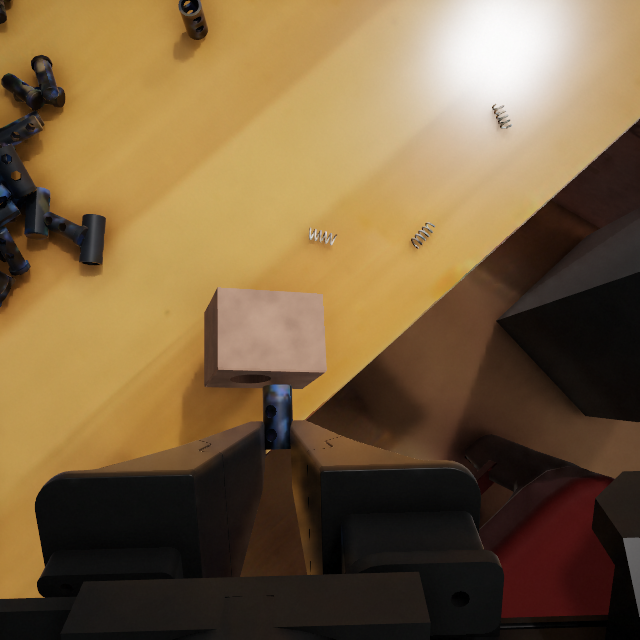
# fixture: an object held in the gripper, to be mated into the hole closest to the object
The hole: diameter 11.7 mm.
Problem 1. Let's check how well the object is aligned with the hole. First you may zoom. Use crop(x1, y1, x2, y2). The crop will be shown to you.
crop(190, 330, 340, 480)
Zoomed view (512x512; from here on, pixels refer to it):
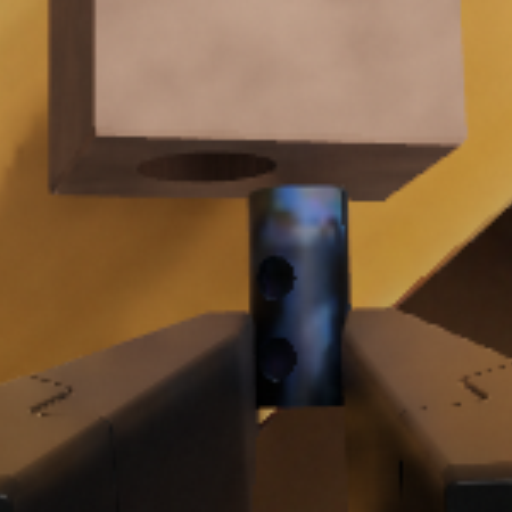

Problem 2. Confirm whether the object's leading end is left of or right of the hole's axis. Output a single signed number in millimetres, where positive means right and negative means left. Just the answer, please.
7.6

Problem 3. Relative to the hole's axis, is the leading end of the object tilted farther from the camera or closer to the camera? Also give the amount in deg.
closer, 7°

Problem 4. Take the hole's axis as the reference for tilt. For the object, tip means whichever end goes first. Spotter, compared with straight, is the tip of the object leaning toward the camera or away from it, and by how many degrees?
Toward the camera, 7°
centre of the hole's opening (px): [206, 167]
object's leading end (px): [297, 189]
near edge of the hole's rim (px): [204, 151]
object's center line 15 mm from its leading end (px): [301, 370]
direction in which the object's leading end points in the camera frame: [-0.03, -0.98, 0.18]
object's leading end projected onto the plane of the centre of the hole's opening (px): [296, 162]
